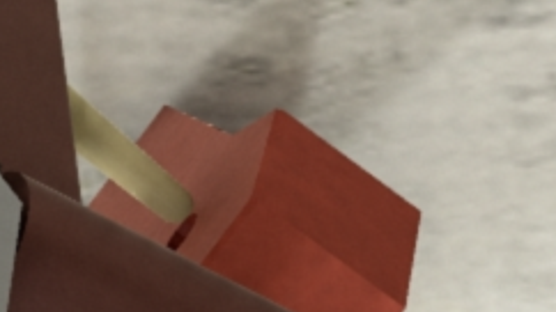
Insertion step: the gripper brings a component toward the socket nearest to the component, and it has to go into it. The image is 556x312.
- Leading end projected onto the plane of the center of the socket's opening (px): (192, 218)
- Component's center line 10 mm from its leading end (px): (104, 145)
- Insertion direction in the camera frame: [0.81, 0.59, 0.03]
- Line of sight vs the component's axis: 72°
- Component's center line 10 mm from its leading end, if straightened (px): (98, 149)
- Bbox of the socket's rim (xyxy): [162, 212, 197, 259]
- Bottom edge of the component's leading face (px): (173, 228)
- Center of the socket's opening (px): (179, 235)
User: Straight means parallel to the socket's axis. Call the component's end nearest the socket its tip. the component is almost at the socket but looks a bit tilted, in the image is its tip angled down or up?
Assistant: its tip is angled down.
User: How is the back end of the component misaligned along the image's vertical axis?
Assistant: Tilted up
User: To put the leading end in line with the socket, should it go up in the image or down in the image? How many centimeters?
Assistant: Down, 0.2 cm
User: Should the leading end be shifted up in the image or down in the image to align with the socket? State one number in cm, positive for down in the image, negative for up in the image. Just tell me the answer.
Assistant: 0.2
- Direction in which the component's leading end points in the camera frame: [0.76, 0.63, 0.13]
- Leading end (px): (185, 213)
